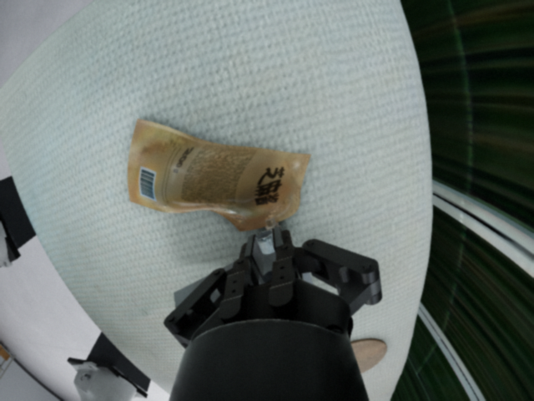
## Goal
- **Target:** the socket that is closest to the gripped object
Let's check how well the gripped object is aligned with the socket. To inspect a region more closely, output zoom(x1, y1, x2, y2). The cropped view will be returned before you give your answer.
zoom(250, 220, 350, 320)
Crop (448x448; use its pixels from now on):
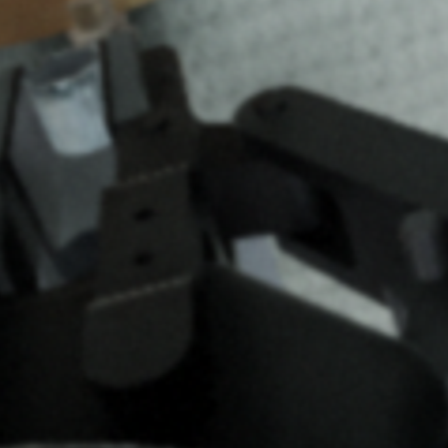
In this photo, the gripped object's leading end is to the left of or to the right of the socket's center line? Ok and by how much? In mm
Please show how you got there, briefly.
Leading end at (92, 135), socket at (93, 253)
Gap along the axis ≈ 26.9 mm
Pushed straight in, it lands at (134, 236)
Its miss has a component of 44.7 px right
Scale that way ≈ 4.86 px/mm
Offset = 44.7 / 4.86 = 9.2 mm
Final answer: Right, 9.2 mm
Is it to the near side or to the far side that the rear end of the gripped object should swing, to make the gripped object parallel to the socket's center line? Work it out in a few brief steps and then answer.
If it were straight, the gripped object would be seen about 58° from end-on
It's seen about 65° from end-on
Its rear end leans 65 - 58 = 7° to the far side, so its leading end points to the near side
Final answer: Near side
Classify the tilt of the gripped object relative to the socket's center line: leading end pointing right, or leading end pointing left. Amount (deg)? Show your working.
Leading end at (92, 135)
10 mm back along its center line: (74, 92)
If it were straight, that would be at (75, 94)
The difference has a component of 0.0 px right
At about 5.28 px/mm, that's 0.0 / 5.28 = 0.0 mm
Its rear end leans asin(0.0 / 10) = 0° that way
Final answer: 0 deg
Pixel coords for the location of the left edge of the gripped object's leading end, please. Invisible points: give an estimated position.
(55, 151)
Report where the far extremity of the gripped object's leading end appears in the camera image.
(85, 121)
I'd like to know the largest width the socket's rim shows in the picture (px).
82 px
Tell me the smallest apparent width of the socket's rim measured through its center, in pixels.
49 px
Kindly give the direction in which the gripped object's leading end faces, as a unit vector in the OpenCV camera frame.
[0.35, 0.91, 0.23]
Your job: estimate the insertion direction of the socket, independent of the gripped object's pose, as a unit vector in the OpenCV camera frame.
[0.33, 0.88, 0.35]
